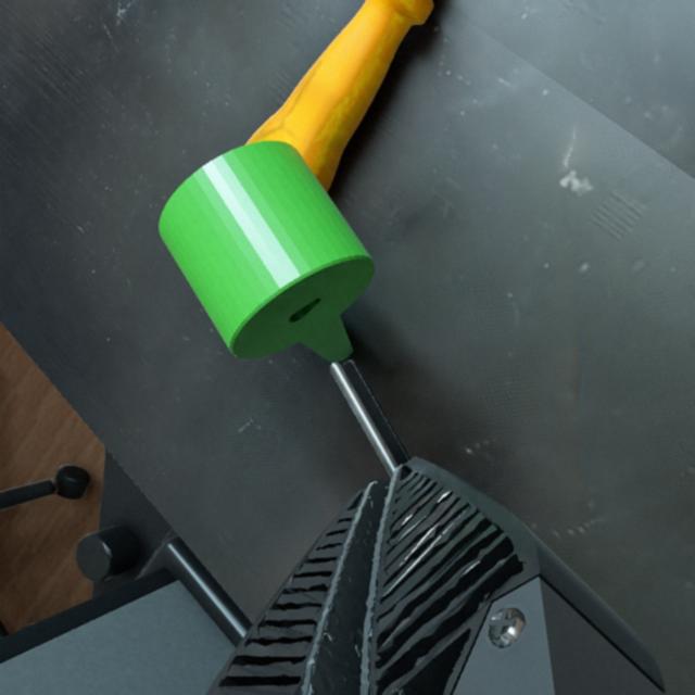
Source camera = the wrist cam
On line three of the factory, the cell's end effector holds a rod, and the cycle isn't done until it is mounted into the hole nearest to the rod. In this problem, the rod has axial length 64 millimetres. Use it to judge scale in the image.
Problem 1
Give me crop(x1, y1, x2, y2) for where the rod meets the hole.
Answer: crop(200, 270, 470, 540)
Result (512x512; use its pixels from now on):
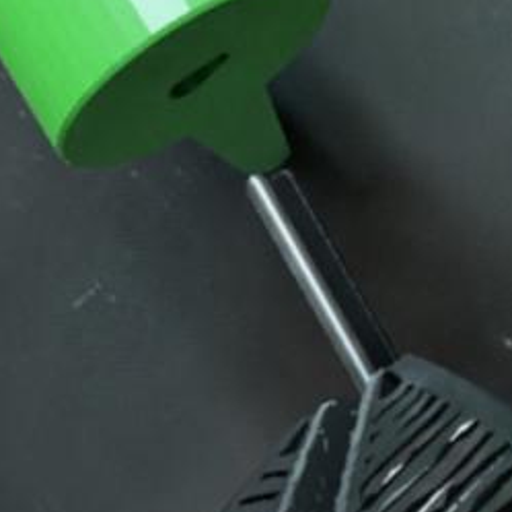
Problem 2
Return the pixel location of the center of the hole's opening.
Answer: (199, 77)
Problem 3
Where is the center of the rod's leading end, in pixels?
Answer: (263, 171)
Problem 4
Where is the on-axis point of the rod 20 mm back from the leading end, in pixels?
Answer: (360, 342)
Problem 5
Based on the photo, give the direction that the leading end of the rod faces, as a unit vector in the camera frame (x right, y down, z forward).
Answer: [-0.48, -0.84, 0.24]
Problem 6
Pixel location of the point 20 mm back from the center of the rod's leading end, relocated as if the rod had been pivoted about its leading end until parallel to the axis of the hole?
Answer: (369, 336)
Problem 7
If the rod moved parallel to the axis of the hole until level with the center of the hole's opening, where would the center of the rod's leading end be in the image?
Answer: (187, 53)
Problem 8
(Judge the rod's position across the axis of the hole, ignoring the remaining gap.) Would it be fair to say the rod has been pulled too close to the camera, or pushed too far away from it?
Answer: pulled
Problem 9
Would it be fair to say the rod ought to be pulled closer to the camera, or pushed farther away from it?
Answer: pushed
